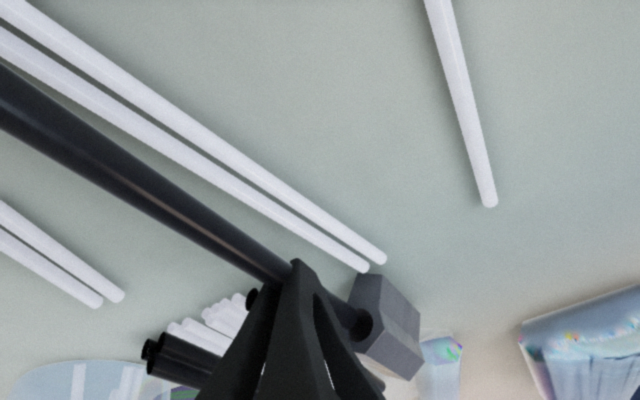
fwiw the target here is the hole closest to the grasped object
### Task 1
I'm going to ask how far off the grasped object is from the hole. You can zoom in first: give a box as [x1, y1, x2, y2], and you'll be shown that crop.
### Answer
[300, 260, 400, 360]
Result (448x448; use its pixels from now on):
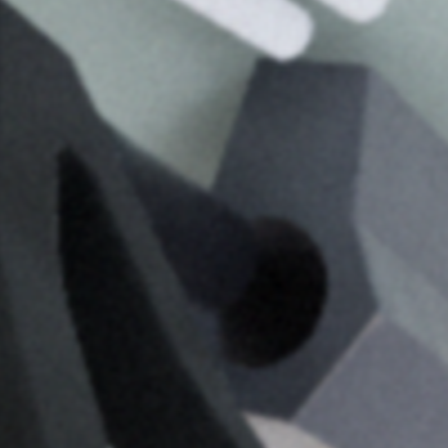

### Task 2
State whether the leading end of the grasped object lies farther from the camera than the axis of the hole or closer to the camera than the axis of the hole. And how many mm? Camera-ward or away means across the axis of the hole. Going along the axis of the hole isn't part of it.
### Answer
farther, 6 mm

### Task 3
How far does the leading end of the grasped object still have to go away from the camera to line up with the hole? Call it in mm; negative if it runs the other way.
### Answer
-6
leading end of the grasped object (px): (210, 258)
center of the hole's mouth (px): (257, 290)
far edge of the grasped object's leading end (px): (173, 232)
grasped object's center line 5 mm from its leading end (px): (188, 244)
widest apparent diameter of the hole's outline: 155 px
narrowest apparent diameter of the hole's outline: 132 px
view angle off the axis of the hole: 31 deg
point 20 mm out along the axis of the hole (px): (168, 226)
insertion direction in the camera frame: [0.50, 0.53, 0.68]
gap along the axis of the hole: 1 mm
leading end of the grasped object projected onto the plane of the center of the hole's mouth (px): (215, 262)
